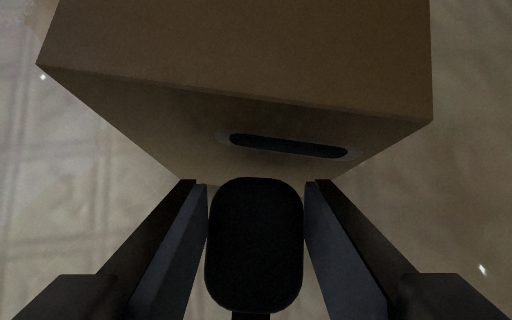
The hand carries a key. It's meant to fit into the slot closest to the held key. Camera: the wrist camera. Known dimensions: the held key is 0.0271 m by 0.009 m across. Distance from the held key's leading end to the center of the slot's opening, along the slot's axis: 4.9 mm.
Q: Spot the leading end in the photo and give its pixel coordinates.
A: (258, 178)
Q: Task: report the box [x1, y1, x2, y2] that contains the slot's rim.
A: [228, 133, 347, 158]
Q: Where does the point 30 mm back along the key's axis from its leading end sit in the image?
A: (252, 287)
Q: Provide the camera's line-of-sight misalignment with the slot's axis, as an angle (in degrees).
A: 71.9 degrees
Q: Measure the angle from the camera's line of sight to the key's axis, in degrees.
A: 79.8 degrees
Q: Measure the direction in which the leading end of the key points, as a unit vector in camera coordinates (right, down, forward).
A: [0.06, -0.97, 0.24]
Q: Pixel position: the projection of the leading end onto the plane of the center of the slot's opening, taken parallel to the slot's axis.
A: (261, 162)
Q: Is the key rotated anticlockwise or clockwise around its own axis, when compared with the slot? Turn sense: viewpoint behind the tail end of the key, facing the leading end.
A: anticlockwise
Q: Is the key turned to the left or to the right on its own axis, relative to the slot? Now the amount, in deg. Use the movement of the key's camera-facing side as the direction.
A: left, 2.5 degrees
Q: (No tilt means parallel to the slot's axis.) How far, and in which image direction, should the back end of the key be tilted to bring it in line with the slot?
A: 4.0° to the left
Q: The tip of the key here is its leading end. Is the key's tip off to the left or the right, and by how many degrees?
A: The left, 4.0°
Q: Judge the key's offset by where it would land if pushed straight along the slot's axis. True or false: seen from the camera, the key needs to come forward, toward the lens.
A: True
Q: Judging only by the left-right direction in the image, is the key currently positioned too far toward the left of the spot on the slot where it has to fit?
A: Yes
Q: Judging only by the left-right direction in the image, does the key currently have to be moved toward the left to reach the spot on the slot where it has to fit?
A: No
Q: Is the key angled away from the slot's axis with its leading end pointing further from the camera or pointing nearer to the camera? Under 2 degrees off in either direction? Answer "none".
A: none
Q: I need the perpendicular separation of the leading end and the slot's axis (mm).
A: 19 mm
